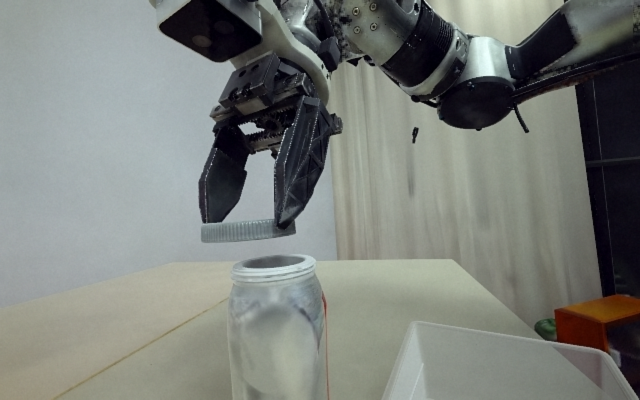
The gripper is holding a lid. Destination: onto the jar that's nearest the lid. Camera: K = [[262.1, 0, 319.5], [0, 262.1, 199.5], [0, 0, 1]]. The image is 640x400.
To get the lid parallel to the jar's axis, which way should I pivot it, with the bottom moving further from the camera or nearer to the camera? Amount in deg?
1° further
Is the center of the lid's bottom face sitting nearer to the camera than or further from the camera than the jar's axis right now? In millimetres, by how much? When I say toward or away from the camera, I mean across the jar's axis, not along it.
Hard to tell from this view: probably between 2.0 mm further and 15.0 mm further. I'd look again from closer, or from another side.
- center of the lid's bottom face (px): [250, 237]
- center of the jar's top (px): [274, 261]
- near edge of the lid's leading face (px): [248, 240]
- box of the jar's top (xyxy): [232, 253, 314, 270]
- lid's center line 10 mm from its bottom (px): [249, 219]
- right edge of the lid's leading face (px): [295, 233]
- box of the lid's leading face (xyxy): [200, 232, 296, 243]
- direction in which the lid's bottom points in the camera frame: [0.08, 1.00, -0.06]
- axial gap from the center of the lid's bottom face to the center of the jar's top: 13.3 mm
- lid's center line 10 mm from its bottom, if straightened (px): [249, 219]
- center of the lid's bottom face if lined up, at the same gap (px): [273, 236]
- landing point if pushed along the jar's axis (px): [252, 261]
